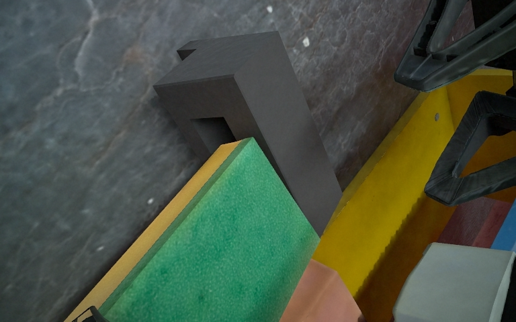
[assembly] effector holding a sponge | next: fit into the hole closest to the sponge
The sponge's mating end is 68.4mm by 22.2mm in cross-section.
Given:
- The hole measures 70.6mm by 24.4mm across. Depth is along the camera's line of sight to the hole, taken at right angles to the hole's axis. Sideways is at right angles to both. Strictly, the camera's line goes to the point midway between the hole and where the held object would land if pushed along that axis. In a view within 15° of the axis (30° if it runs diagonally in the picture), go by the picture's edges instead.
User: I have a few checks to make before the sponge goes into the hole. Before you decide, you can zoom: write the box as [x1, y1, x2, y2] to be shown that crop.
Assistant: [150, 0, 450, 300]
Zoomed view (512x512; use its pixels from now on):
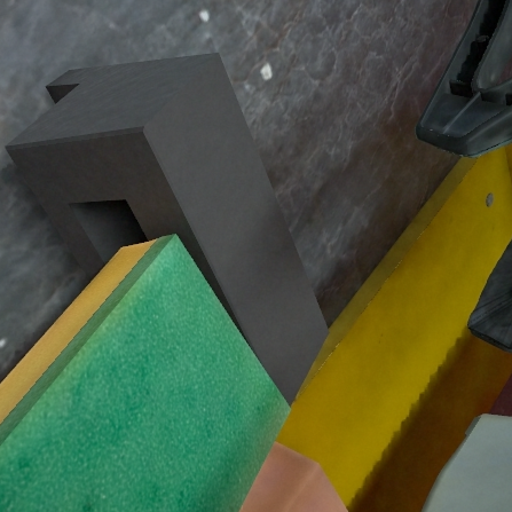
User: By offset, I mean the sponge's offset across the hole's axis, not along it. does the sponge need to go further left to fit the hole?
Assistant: yes
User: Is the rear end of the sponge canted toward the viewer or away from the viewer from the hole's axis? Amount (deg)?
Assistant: 2° toward
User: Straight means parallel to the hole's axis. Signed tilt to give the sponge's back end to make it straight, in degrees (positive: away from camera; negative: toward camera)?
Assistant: +2°
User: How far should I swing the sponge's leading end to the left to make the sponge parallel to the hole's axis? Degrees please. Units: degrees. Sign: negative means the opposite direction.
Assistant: 0
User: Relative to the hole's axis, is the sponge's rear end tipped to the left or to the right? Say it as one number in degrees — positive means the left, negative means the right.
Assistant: 0
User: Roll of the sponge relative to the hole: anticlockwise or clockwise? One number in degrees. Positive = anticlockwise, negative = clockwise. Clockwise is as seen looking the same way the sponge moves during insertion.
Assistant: 10
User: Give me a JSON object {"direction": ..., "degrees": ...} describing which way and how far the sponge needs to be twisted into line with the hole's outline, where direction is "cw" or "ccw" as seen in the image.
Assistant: {"direction": "cw", "degrees": 10}
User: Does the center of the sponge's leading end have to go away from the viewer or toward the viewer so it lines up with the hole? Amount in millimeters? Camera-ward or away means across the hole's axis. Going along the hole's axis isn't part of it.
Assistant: 9.8 mm away
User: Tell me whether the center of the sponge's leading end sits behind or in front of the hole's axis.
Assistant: in front
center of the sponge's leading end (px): [210, 329]
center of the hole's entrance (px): [148, 293]
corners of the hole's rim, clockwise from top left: [67, 202], [125, 199], [222, 374], [166, 364]
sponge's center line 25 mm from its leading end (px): [167, 393]
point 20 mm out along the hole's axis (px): [112, 339]
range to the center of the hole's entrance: 19.8 cm
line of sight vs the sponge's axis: 57°
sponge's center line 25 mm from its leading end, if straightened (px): [166, 394]
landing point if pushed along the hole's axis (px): [215, 321]
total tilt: 2°
